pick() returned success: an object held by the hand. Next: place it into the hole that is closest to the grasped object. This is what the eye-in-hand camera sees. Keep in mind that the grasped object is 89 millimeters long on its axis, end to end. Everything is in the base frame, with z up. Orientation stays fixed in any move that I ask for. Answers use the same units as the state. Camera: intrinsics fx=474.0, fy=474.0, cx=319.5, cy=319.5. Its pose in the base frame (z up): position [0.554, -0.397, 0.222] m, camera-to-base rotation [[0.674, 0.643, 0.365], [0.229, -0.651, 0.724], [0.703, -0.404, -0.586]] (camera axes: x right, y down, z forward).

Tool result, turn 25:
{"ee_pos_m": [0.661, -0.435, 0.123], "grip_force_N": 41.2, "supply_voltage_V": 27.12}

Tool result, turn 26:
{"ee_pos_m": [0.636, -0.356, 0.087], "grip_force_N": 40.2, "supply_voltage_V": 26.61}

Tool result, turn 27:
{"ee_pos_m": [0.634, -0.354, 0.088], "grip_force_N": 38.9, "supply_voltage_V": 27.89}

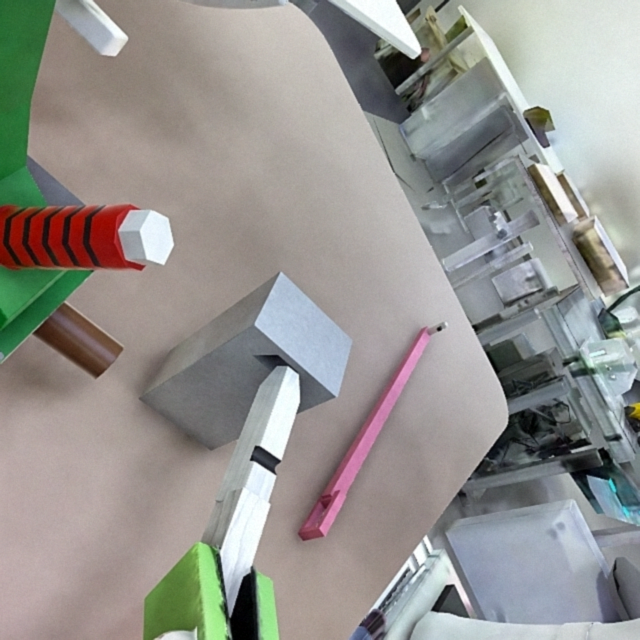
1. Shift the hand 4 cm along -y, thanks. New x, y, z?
[0.634, -0.394, 0.088]

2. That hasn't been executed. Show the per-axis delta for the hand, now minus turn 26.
[-0.002, 0.002, 0.001]

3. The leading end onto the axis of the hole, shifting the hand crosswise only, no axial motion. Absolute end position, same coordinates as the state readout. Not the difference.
[0.630, -0.354, 0.084]

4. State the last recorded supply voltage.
27.89 V
